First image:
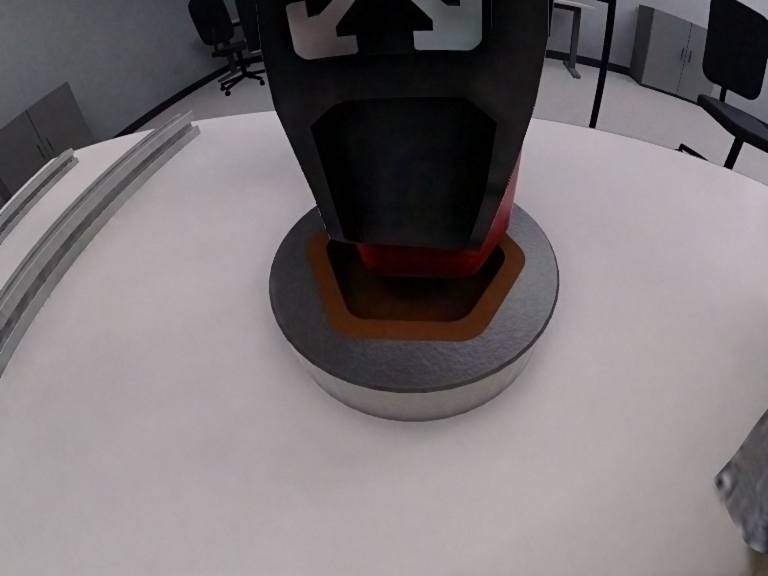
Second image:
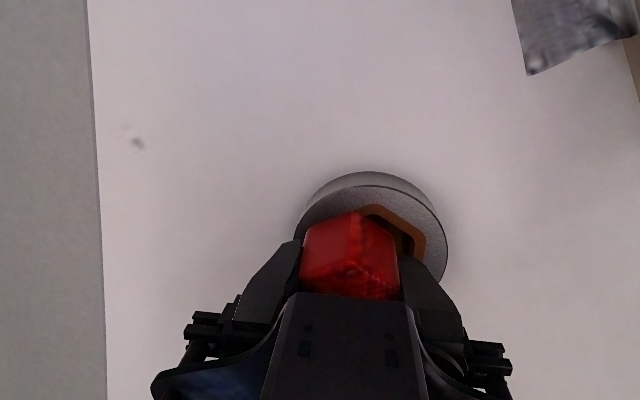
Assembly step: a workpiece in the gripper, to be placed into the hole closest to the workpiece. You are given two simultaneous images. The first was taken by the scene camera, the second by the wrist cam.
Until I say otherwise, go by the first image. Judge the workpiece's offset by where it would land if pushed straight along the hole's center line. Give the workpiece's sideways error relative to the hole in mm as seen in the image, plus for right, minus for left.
+3.2 mm
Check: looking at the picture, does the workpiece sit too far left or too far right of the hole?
Too far right
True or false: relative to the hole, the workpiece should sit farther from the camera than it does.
False
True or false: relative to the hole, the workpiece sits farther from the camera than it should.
True
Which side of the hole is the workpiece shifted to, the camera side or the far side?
The far side, 9.1 mm.
